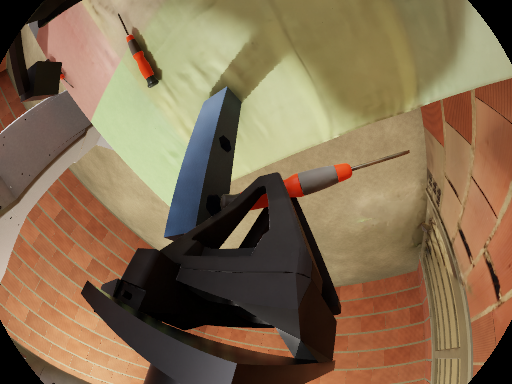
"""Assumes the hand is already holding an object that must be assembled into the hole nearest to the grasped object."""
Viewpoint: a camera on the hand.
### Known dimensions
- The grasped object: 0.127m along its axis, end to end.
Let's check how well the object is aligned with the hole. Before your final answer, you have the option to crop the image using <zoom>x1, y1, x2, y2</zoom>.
<zoom>170, 120, 310, 260</zoom>
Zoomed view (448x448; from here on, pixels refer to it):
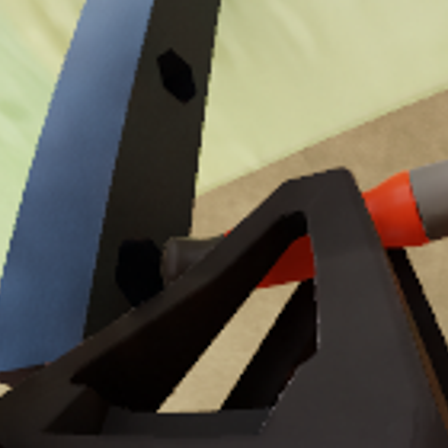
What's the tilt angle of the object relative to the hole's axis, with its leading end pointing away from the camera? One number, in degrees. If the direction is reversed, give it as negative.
-12
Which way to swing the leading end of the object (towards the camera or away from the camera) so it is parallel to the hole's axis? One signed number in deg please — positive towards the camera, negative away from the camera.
-12
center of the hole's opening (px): (145, 276)
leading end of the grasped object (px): (175, 278)
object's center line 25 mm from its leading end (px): (282, 246)
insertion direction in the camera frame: [-0.83, 0.26, 0.49]
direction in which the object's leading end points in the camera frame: [-0.91, 0.28, 0.31]
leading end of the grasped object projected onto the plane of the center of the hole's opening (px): (148, 286)
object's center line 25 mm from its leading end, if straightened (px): (272, 250)
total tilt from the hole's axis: 12°
